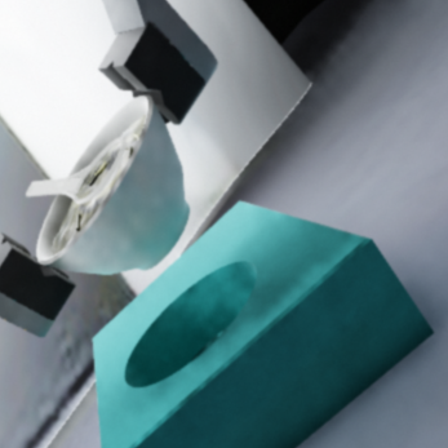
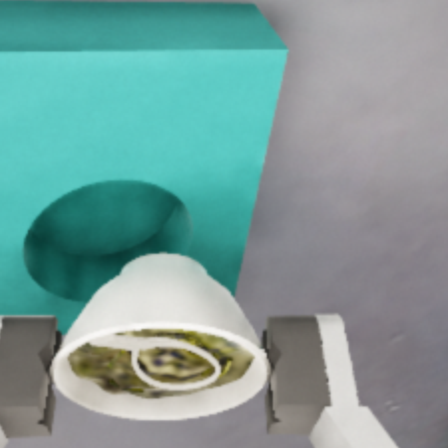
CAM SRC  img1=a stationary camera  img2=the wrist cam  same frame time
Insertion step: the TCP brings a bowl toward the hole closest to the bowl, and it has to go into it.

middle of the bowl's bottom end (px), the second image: x=163, y=277

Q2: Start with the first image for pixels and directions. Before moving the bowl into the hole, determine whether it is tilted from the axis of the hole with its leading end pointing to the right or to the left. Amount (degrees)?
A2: 11° right
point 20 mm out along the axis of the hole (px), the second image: x=120, y=312
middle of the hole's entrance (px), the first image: x=186, y=322
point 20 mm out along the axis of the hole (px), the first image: x=131, y=262
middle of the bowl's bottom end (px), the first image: x=162, y=235

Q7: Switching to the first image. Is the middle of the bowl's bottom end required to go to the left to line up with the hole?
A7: yes
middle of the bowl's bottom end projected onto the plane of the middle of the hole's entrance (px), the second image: x=150, y=220

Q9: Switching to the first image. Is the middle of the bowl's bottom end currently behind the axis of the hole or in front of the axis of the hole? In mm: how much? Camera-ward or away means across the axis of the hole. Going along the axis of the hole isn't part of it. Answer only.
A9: 7 mm behind

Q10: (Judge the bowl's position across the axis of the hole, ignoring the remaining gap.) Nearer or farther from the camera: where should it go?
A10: nearer

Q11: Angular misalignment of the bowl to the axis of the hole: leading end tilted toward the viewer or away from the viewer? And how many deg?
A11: 10° away

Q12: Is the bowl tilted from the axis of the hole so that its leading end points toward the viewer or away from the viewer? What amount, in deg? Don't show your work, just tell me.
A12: 10° away
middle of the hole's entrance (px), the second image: x=110, y=244
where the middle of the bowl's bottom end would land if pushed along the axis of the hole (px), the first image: x=209, y=289
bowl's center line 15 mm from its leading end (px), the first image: x=112, y=198
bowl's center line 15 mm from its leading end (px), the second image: x=162, y=344

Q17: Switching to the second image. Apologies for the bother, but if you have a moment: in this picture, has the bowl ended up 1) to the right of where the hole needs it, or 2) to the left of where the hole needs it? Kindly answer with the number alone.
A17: 1

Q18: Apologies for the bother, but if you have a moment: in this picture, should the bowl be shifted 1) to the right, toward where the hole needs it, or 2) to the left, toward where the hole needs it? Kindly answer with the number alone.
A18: 2

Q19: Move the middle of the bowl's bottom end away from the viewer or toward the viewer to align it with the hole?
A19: away
